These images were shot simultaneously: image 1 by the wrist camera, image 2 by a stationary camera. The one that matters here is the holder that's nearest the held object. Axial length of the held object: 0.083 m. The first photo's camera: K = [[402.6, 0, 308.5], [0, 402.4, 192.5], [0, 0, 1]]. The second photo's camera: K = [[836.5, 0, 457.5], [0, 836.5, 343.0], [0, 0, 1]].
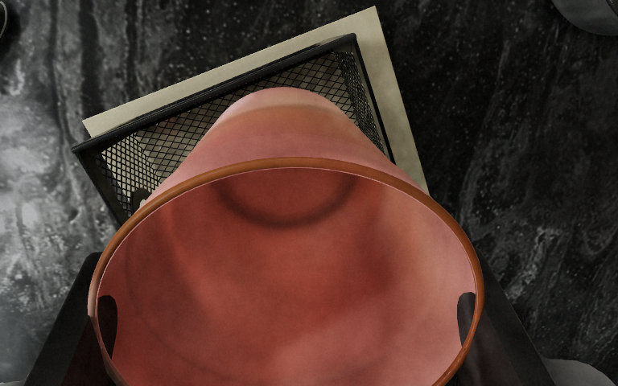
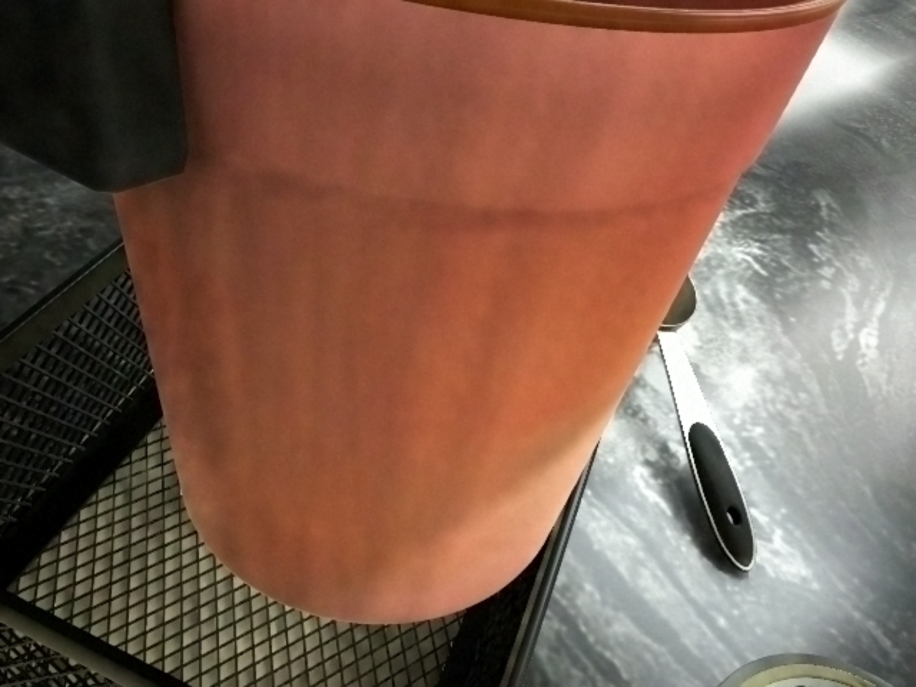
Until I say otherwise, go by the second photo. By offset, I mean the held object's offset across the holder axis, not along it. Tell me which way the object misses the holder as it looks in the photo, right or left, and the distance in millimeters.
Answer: Right, 11.9 millimeters
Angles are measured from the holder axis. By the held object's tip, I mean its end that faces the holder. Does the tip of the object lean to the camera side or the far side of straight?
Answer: It leans to the camera side, by 6°.
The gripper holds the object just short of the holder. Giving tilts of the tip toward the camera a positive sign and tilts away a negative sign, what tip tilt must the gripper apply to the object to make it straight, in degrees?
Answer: -6°
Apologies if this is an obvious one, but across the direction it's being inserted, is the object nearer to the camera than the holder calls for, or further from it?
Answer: nearer
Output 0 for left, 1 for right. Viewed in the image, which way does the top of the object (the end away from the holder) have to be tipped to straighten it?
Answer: 1
